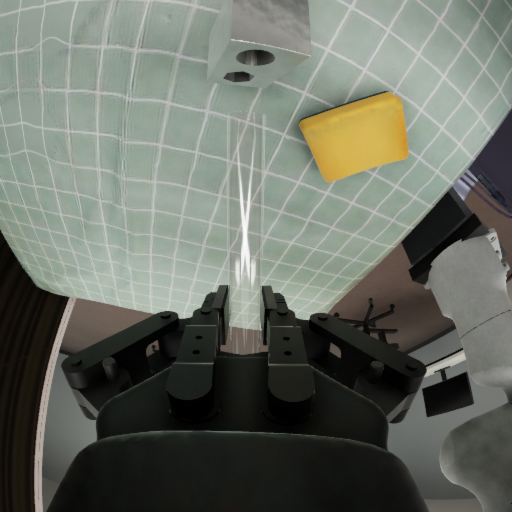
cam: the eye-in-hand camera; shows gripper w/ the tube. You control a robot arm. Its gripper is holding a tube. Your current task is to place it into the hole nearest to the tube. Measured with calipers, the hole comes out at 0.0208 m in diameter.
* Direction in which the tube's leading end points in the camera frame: [0.02, -0.94, -0.33]
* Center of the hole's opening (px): [255, 58]
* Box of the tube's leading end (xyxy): [227, 110, 265, 118]
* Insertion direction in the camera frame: [0.01, -0.95, -0.31]
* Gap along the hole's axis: 3.39 cm
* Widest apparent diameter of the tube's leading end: 38 px
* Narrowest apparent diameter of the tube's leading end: 8 px
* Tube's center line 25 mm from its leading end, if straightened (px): [246, 160]
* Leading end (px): [246, 115]
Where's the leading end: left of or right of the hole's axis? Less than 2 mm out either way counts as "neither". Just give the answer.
Left
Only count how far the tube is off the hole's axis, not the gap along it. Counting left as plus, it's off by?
4.2 mm
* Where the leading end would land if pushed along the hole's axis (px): [247, 59]
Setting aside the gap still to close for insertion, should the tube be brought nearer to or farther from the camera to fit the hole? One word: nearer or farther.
nearer
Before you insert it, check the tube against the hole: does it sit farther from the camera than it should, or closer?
Farther
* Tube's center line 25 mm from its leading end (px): [245, 160]
